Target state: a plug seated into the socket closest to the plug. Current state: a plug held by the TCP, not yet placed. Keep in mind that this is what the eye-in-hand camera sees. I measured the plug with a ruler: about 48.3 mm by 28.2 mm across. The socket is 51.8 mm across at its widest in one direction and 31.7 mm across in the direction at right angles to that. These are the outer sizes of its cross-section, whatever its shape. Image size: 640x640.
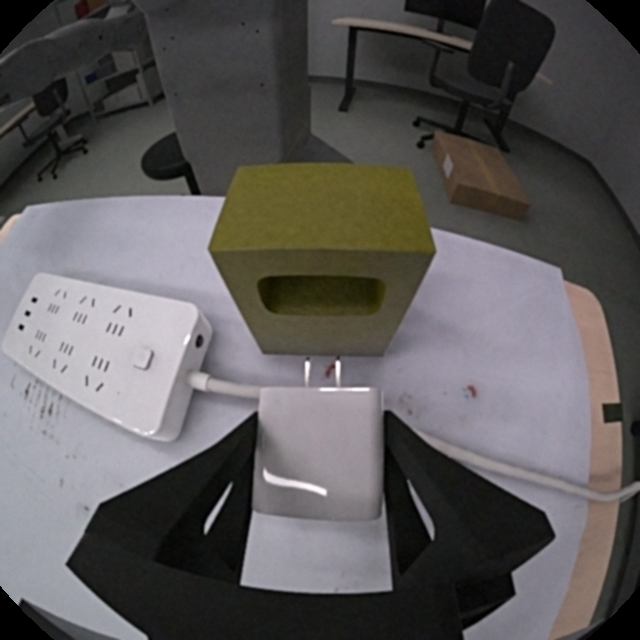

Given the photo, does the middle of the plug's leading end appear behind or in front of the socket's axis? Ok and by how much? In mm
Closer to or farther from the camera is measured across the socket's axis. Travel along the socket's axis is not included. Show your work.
Leading end at [323, 357], socket at [321, 297]
Gap along the axis ≈ 20.8 mm
Pushed straight in, it lands at [324, 314]
Its miss has a component of 16.2 px away from the viewer
Scale that way ≈ 1.15 px/mm
Offset = 16.2 / 1.15 = 14.1 mm
=> 14.1 mm behind

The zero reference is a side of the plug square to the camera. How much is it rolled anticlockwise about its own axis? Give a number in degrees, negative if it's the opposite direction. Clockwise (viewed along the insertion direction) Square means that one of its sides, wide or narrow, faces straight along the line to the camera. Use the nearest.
9

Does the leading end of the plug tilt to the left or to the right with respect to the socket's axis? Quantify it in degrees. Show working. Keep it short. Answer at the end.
Leading end at [323, 357]
50 mm back along its center line: [319, 478]
If it were straight, that would be at [320, 478]
The difference has a component of 0.8 px to the left
At about 2.61 px/mm, that's 0.8 / 2.61 = 0.3 mm
Its tail end leans asin(0.3 / 50) = 0° that way
=> 0°

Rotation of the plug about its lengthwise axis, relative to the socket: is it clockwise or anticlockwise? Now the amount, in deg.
8° anticlockwise

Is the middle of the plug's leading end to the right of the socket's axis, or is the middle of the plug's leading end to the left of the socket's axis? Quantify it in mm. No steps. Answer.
1.7 mm right

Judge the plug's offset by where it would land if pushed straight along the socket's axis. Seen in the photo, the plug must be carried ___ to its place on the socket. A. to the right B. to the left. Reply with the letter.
B

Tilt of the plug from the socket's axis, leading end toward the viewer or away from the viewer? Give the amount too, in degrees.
1° toward

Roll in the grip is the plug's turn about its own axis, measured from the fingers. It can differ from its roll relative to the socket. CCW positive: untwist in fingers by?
-9°

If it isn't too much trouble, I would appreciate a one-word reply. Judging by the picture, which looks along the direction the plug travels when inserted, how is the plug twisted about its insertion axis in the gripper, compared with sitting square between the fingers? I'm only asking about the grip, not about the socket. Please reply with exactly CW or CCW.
CCW
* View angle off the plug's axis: 71°
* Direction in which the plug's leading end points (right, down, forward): [0.03, -0.90, 0.44]
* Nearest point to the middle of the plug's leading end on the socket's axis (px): [320, 344]
